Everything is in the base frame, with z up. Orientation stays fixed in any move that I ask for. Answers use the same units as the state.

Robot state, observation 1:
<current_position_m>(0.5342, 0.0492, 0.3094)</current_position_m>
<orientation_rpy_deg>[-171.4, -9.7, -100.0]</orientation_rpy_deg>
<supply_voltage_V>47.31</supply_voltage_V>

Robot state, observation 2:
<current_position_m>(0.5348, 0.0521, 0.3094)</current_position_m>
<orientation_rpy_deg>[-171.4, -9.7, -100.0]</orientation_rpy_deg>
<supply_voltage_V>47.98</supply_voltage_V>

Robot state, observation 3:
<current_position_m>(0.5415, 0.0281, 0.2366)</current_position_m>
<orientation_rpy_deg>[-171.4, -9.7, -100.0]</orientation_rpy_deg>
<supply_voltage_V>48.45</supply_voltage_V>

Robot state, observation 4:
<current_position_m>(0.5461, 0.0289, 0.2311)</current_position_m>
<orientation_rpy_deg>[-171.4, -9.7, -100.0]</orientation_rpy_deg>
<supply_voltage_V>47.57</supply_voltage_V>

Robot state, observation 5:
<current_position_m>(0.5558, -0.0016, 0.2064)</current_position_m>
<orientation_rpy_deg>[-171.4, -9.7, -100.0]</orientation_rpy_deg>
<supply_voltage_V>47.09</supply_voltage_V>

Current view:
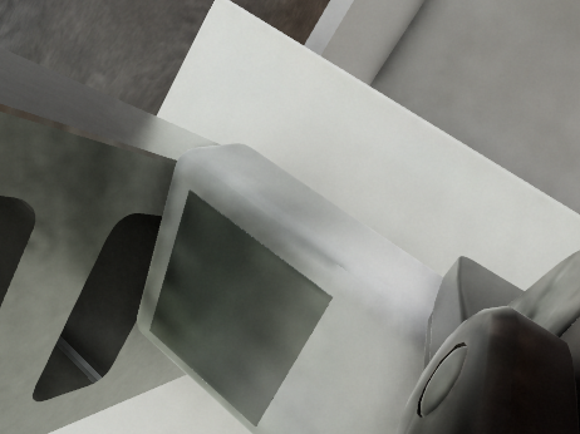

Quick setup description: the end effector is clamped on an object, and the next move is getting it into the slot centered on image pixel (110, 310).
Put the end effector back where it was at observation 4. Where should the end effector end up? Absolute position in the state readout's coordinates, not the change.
(0.5461, 0.0289, 0.2311)
